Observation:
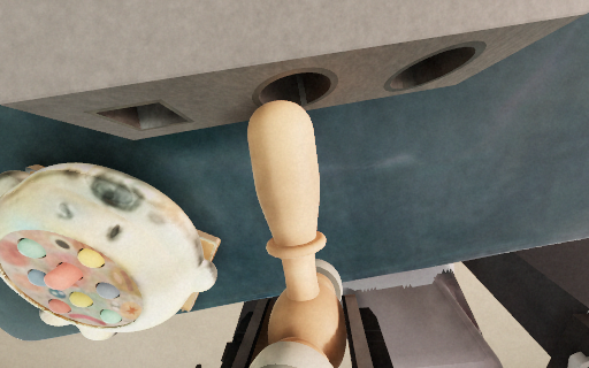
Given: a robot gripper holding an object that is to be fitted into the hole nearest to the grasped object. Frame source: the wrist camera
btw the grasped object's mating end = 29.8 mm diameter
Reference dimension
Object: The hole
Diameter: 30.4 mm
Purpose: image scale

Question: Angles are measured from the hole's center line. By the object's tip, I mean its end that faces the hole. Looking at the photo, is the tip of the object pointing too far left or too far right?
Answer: It's pointing too far right.
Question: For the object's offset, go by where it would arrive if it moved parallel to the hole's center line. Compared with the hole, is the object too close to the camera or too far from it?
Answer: Too far
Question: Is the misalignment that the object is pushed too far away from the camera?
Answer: Yes
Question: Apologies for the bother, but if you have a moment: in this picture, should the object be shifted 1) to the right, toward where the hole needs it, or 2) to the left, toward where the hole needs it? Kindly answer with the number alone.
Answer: 1
